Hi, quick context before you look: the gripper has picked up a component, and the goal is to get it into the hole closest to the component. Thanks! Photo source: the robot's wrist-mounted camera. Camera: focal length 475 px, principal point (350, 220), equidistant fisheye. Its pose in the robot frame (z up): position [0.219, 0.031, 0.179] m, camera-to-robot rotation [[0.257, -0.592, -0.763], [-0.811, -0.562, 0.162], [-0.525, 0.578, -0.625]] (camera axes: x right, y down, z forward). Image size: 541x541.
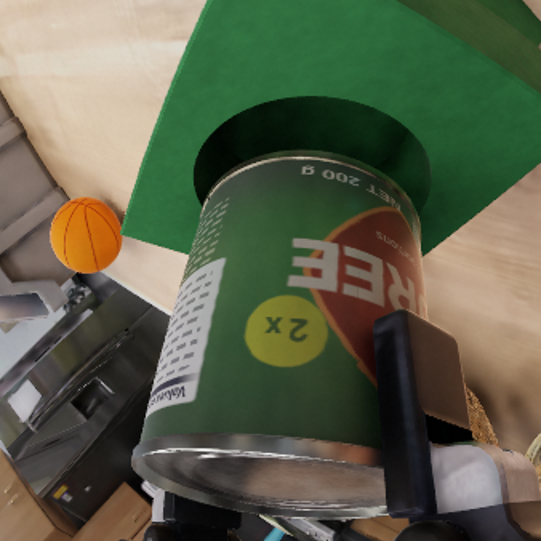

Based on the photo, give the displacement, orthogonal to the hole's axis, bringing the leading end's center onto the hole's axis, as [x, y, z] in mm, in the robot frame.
[12.1, 1.3, 0.9]
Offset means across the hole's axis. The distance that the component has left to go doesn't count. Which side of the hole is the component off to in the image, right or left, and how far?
Left, 1 mm
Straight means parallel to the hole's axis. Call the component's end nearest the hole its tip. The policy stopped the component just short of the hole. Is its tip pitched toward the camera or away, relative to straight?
Its tip is pitched away from the camera.
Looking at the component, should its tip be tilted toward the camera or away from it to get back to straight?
toward
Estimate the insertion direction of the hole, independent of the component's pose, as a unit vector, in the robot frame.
[0.00, 0.58, -0.81]
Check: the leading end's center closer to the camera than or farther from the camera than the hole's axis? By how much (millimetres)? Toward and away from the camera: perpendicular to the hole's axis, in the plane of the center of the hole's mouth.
farther, 12 mm
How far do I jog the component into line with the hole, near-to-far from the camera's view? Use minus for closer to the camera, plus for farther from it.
-12 mm
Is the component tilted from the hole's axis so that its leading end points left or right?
right
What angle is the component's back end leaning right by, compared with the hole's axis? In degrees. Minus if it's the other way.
-4
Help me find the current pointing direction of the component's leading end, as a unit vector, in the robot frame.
[-0.11, 0.50, -0.86]
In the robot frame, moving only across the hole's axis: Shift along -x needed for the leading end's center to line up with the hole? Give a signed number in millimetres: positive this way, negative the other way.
-12
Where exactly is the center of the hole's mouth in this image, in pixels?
(312, 191)
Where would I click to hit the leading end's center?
(309, 237)
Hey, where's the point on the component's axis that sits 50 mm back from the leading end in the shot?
(295, 392)
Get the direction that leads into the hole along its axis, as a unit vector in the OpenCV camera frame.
[-0.04, -0.80, 0.60]
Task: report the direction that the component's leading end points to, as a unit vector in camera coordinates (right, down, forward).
[0.02, -0.71, 0.70]
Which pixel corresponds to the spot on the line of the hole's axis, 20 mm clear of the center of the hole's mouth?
(312, 248)
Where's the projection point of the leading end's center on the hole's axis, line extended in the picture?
(312, 212)
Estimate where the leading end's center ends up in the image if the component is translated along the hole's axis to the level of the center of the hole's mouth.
(309, 217)
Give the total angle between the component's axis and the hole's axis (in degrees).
8°
